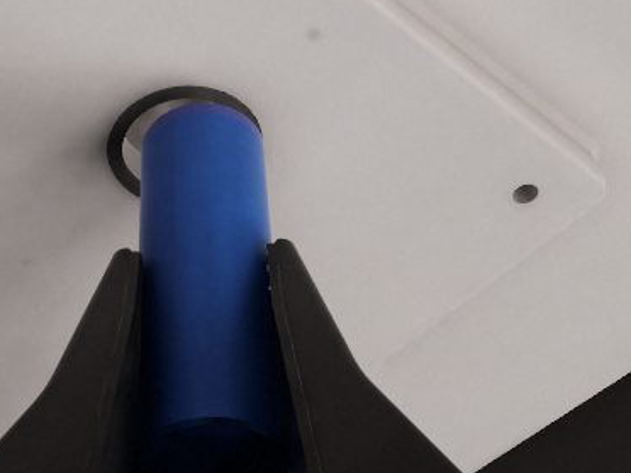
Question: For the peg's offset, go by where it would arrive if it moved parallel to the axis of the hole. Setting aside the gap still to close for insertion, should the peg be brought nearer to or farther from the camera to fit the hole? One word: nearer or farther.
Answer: farther

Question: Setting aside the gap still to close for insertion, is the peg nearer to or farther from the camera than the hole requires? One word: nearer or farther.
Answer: nearer

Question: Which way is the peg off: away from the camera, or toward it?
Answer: toward

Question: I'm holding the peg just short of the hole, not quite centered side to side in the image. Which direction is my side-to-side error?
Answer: Rightward.

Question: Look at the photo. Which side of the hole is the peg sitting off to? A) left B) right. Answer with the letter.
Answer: B

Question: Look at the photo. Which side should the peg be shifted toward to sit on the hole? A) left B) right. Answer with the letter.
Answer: A

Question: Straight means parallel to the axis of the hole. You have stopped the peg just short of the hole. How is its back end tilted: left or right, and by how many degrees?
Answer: Left, 4°
